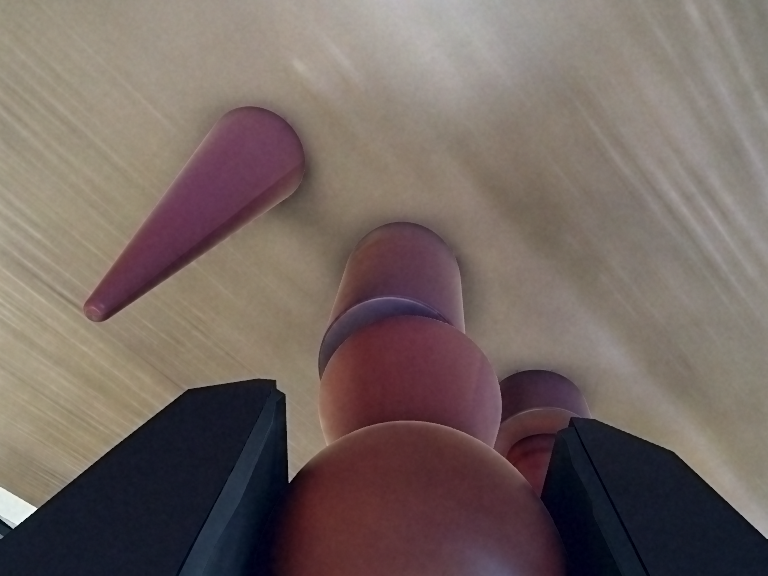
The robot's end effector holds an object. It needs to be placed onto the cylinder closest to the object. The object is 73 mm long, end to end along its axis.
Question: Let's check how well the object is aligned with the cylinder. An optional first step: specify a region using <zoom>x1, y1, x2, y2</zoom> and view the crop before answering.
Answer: <zoom>220, 166, 630, 576</zoom>
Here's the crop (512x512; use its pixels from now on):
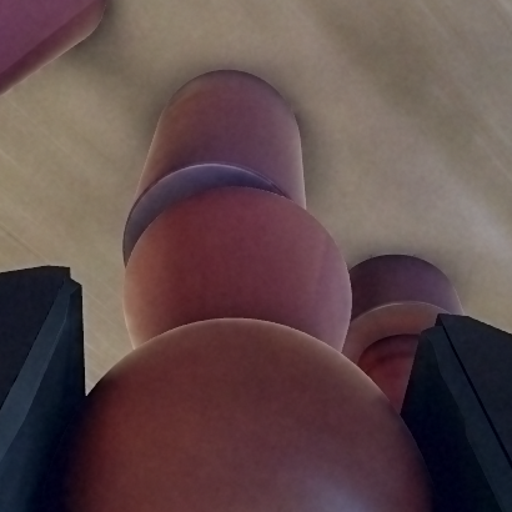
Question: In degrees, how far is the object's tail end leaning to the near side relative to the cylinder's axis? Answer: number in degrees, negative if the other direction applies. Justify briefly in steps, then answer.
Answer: If it were straight, the object would be seen about 43° from end-on
It's seen about 18° from end-on
Its tail end leans 43 - 18 = 25° to the near side, so its leading end points to the far side
Final answer: 25
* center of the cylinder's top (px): [214, 261]
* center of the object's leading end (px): [235, 299]
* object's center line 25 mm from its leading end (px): [232, 360]
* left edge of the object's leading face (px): [123, 287]
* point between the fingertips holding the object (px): [244, 366]
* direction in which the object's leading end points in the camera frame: [0.07, -0.09, 0.99]
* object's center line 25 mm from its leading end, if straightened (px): [227, 428]
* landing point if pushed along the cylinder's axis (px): [238, 261]
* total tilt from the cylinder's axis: 25°
